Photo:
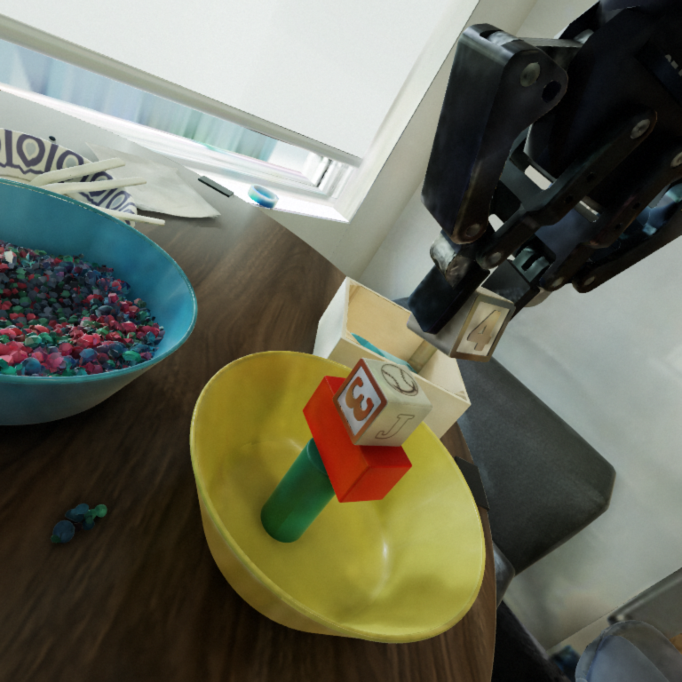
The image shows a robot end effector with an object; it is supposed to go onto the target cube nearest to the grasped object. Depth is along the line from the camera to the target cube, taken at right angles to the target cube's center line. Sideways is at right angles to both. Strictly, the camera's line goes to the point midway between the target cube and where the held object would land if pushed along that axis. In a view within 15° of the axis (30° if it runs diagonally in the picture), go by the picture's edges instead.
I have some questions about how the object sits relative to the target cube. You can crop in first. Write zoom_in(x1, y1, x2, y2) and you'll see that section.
zoom_in(320, 250, 530, 460)
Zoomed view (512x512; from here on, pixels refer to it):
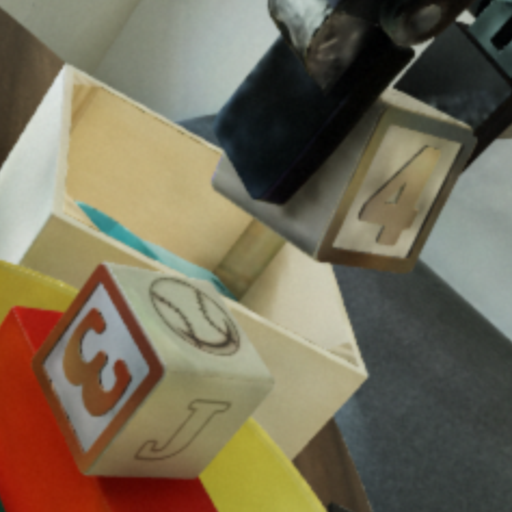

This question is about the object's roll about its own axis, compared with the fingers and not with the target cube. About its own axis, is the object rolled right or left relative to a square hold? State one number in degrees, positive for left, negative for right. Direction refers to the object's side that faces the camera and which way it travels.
-5.7

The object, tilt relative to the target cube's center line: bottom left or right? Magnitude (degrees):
Right, 12.9°

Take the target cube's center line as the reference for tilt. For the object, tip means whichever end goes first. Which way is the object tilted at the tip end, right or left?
Right

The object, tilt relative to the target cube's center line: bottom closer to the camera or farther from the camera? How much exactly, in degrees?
Closer, 7.0°

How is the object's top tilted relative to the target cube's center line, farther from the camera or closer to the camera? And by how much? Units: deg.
Farther, 7.0°

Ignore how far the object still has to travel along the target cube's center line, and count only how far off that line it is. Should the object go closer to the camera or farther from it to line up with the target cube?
Closer

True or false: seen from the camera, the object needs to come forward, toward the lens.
True
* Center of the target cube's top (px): [190, 320]
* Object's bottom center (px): [307, 231]
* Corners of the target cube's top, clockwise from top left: [101, 257], [210, 278], [280, 383], [166, 370]
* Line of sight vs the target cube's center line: 62.9°
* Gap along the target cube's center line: 24.6 mm
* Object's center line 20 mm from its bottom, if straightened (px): [372, 152]
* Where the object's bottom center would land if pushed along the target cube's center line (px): [234, 320]
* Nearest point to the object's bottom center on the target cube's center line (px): [264, 227]
